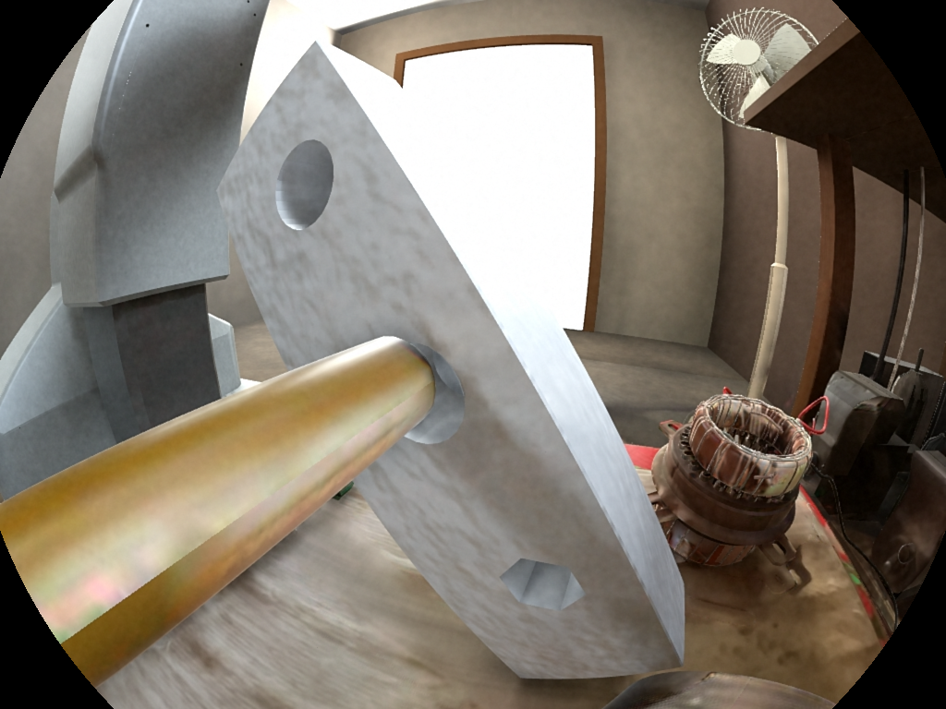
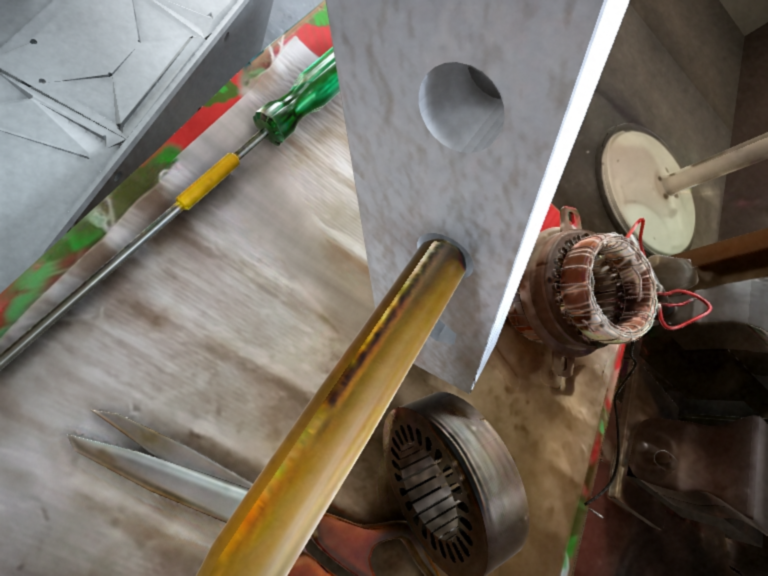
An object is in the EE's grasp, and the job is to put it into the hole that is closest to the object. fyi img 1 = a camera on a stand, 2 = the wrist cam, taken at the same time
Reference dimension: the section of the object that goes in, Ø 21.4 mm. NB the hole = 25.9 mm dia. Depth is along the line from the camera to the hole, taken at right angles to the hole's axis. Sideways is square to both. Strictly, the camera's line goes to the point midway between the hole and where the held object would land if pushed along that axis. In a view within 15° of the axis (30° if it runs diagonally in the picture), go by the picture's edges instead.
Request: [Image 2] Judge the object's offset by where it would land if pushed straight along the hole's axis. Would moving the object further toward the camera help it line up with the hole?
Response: No
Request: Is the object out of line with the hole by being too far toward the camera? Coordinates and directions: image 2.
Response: Yes
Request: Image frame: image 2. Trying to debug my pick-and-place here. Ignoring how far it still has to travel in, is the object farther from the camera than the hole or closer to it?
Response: Closer
